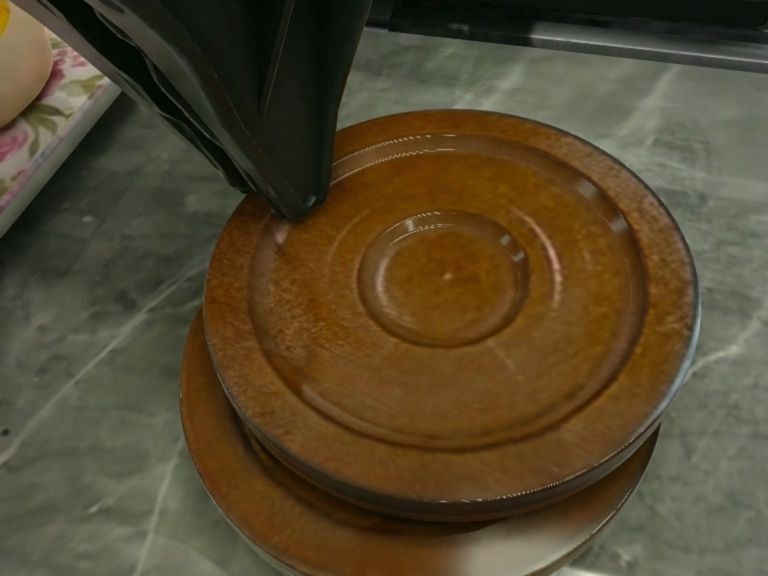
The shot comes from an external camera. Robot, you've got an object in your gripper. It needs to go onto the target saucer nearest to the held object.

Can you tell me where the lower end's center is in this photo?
(444, 296)
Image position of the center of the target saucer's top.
(416, 347)
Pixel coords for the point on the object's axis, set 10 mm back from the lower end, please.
(444, 270)
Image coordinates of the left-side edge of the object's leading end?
(219, 302)
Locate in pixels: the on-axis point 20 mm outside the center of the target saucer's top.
(413, 297)
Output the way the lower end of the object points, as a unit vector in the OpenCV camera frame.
[0.07, 0.60, 0.80]
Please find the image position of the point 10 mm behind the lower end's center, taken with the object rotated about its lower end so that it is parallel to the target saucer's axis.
(444, 270)
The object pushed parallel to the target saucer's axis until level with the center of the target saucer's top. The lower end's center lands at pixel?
(444, 301)
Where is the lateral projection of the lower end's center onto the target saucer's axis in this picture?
(415, 341)
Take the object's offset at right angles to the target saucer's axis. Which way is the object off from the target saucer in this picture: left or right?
right
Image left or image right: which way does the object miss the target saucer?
Image right
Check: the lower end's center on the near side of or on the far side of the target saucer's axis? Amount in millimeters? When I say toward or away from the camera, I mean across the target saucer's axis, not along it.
12.8 mm to the far side
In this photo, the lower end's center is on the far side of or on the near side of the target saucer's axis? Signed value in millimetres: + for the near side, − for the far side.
-12.8
